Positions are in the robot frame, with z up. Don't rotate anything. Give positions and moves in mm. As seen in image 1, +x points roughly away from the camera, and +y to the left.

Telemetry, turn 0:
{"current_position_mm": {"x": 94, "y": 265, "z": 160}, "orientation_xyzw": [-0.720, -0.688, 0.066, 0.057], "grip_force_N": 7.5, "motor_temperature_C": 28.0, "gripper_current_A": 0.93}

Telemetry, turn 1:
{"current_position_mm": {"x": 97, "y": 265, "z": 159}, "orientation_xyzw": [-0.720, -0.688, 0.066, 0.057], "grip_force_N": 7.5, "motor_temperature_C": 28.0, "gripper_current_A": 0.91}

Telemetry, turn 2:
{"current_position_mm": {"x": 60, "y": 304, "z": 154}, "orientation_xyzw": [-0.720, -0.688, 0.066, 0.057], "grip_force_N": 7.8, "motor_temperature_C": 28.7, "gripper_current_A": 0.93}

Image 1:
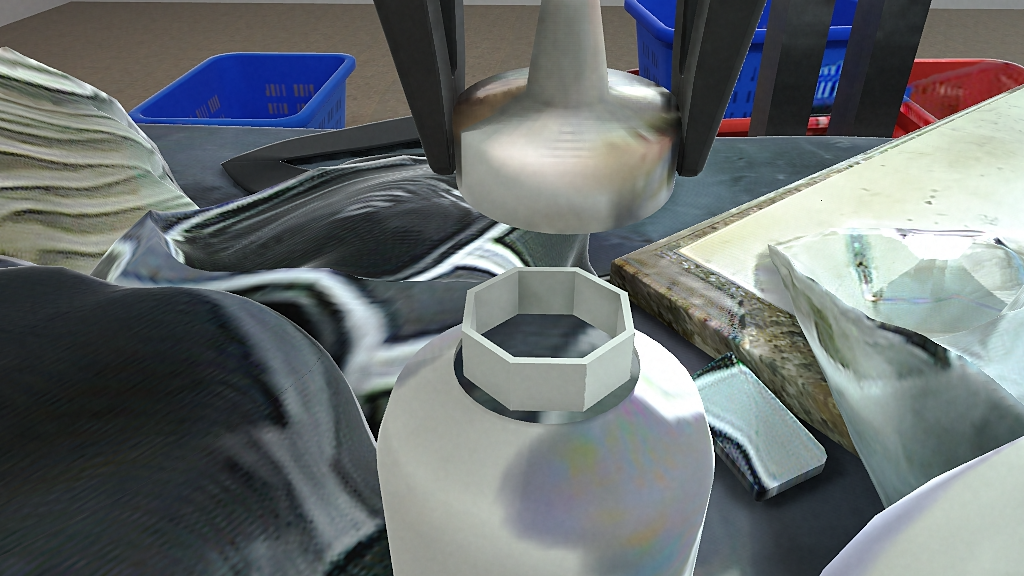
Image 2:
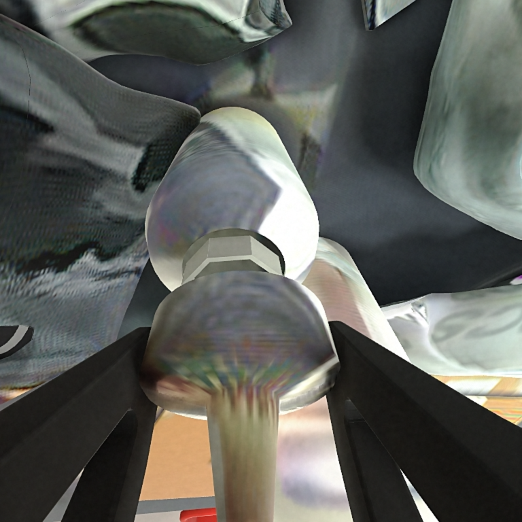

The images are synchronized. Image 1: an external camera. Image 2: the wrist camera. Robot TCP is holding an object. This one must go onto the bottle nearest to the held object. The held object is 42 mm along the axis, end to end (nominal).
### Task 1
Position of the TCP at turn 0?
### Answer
{"x": 94, "y": 265, "z": 160}
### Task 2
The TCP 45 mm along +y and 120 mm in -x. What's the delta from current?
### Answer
{"x": -120, "y": 45, "z": 0}
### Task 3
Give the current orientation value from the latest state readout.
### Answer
[-0.720, -0.688, 0.066, 0.057]
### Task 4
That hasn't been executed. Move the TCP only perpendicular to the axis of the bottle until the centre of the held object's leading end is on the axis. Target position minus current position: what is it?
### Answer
{"x": -10, "y": 3, "z": 0}
